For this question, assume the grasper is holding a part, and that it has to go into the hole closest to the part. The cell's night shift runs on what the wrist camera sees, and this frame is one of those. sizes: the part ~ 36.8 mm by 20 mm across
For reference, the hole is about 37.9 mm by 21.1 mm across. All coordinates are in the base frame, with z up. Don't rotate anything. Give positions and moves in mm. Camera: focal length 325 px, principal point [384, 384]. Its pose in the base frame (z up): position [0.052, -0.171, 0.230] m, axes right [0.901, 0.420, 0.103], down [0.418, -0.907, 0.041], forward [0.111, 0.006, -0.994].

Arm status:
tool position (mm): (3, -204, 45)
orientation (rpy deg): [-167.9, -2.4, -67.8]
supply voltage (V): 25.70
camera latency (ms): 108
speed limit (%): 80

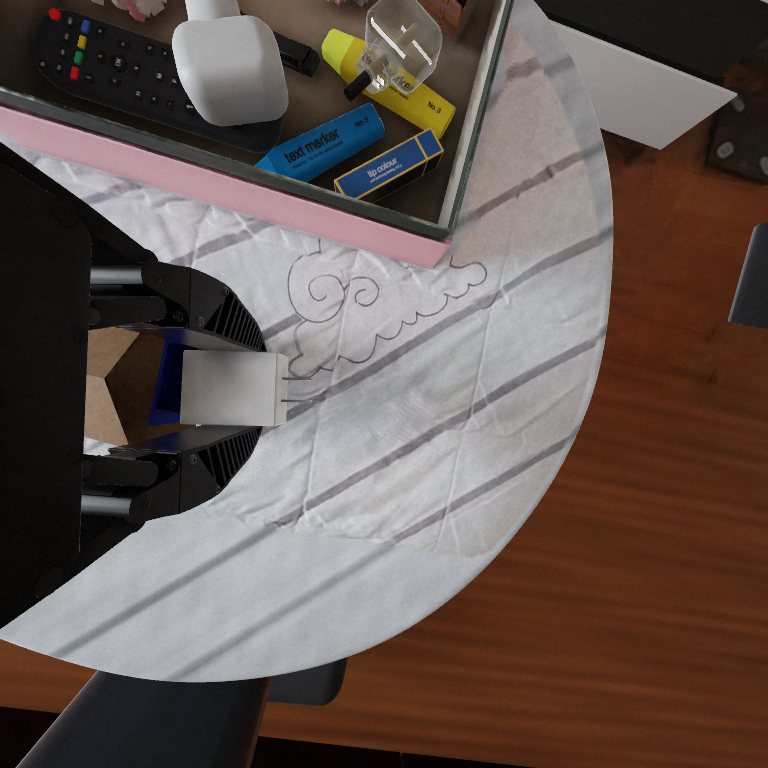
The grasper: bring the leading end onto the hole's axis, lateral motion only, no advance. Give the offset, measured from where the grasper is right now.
(0, 2, 0)
